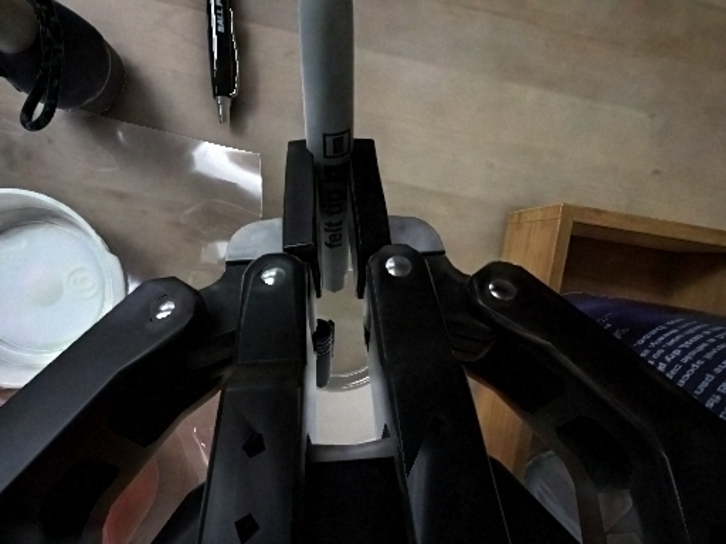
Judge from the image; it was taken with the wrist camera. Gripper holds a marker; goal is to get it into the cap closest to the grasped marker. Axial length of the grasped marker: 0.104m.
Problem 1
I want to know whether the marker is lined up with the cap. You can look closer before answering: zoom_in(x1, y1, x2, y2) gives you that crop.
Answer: zoom_in(240, 200, 430, 390)
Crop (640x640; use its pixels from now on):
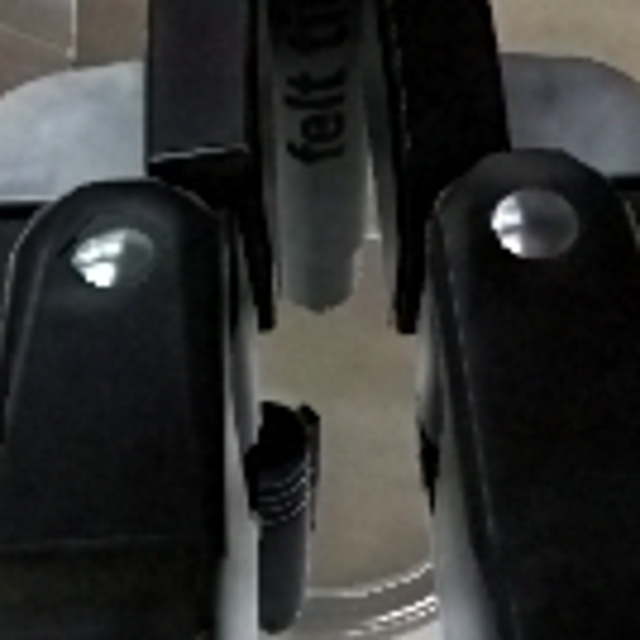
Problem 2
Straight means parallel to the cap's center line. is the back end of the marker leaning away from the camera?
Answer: no
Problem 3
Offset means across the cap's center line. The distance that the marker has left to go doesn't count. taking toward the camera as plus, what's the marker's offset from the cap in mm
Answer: +2 mm
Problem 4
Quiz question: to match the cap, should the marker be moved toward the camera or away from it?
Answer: Away from it
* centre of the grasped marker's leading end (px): (319, 310)
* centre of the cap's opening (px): (263, 437)
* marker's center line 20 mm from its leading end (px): (316, 206)
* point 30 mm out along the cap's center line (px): (253, 292)
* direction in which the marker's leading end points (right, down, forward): [-0.04, 0.58, 0.81]
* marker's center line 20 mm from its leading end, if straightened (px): (318, 190)
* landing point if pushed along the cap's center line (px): (321, 445)
